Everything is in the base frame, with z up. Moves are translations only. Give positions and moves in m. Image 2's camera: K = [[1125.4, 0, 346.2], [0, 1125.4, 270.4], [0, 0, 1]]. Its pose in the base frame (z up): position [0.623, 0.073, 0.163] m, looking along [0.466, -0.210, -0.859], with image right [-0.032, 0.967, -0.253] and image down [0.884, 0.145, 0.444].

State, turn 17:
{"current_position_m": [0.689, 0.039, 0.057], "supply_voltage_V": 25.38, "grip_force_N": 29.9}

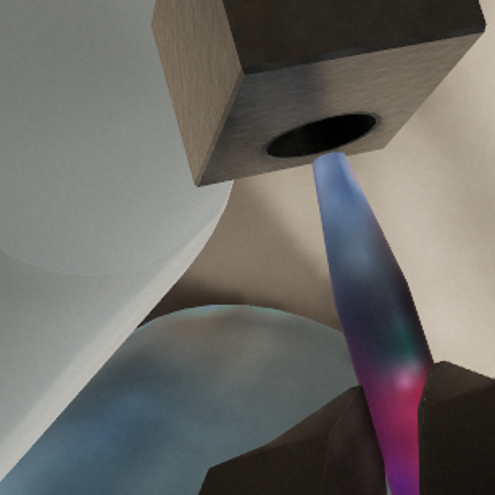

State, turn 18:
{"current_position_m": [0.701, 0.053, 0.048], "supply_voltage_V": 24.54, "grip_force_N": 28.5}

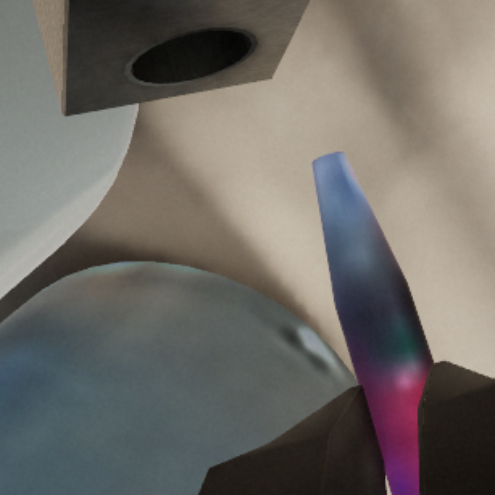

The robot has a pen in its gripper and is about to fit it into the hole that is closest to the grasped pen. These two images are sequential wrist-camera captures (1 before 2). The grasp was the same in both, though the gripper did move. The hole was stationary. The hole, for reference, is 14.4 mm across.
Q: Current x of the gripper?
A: 0.701
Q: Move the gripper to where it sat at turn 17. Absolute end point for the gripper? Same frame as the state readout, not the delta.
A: [0.689, 0.039, 0.057]
